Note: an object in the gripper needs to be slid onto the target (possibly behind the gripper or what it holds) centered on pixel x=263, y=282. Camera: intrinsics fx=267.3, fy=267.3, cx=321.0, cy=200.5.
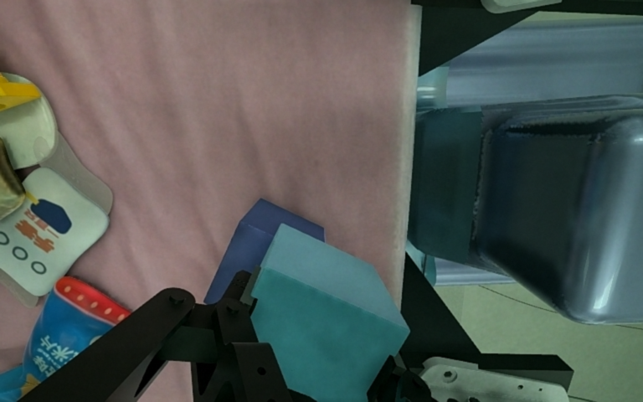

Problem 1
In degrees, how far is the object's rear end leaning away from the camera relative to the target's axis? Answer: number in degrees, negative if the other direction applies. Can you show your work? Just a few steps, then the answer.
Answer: Leading end at [305, 287]
50 mm back along its center line: [305, 335]
If it were straight, that would be at [301, 341]
The difference has a component of 6.3 px closer to the camera
At about 1.64 px/mm, that's 6.3 / 1.64 = 3.8 mm
Its rear end leans asin(3.8 / 50) = 4° that way, so its leading end points farther from the camera
Answer: -4

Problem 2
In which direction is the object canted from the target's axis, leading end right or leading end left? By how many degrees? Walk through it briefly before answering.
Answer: Leading end at [305, 287]
50 mm back along its center line: [305, 335]
If it were straight, that would be at [301, 341]
The difference has a component of 2.1 px right
At about 1.93 px/mm, that's 2.1 / 1.93 = 1.1 mm
Its rear end leans asin(1.1 / 50) = 1° that way, so its leading end points left
Answer: left, 1°

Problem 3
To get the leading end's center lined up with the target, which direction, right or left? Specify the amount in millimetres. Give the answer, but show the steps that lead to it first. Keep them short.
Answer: Leading end at [305, 287], target at [263, 282]
Gap along the axis ≈ 6.3 mm
Pushed straight on, it lands at [306, 282]
Its miss has a component of 41.8 px right
Scale that way ≈ 1.39 px/mm
Offset = 41.8 / 1.39 = 30.1 mm
Answer: left, 30.1 mm

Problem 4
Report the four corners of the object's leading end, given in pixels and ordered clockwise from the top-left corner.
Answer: [281, 222], [373, 265], [328, 346], [238, 309]

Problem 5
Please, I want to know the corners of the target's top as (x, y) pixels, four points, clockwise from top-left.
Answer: [239, 220], [327, 260], [285, 337], [201, 303]

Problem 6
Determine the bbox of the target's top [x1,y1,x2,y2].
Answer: [201, 220, 327, 337]

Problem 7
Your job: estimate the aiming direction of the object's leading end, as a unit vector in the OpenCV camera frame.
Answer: [-0.05, -0.18, 0.98]
